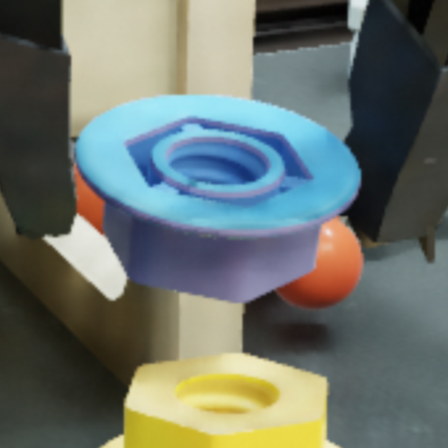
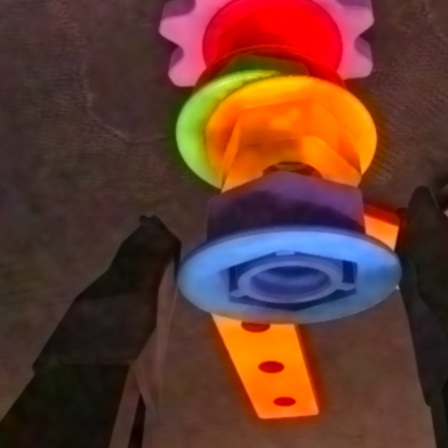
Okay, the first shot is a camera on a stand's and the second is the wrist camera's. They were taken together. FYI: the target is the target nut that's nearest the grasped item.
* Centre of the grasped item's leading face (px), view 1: (207, 247)
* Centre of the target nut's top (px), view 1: (227, 391)
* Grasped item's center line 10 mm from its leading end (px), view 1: (216, 176)
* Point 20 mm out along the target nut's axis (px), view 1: (232, 235)
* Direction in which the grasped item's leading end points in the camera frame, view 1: [-0.09, 0.84, 0.54]
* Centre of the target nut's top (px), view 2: (290, 186)
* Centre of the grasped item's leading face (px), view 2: (287, 214)
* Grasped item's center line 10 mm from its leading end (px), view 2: (289, 270)
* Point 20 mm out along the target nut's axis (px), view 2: (291, 273)
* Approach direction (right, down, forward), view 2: [0.00, -0.74, 0.68]
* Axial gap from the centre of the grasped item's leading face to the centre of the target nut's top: 15.3 mm
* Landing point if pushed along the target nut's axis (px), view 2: (286, 149)
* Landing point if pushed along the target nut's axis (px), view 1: (204, 363)

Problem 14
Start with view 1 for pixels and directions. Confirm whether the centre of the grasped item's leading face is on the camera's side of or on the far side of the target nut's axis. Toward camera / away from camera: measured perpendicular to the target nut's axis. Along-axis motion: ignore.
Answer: Far side

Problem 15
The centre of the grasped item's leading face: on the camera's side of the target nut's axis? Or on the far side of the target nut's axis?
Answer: Far side

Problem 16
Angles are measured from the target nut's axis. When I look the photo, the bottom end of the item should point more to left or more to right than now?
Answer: right

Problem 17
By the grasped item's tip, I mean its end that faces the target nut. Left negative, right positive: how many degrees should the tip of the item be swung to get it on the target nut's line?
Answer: 4°

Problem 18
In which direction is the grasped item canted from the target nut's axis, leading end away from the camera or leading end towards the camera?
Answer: Away

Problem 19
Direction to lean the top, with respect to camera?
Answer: Away from the camera.

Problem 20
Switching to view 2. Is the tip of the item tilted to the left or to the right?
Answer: The tip is tilted to the left.

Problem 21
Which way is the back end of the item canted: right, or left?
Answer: It's canted right.
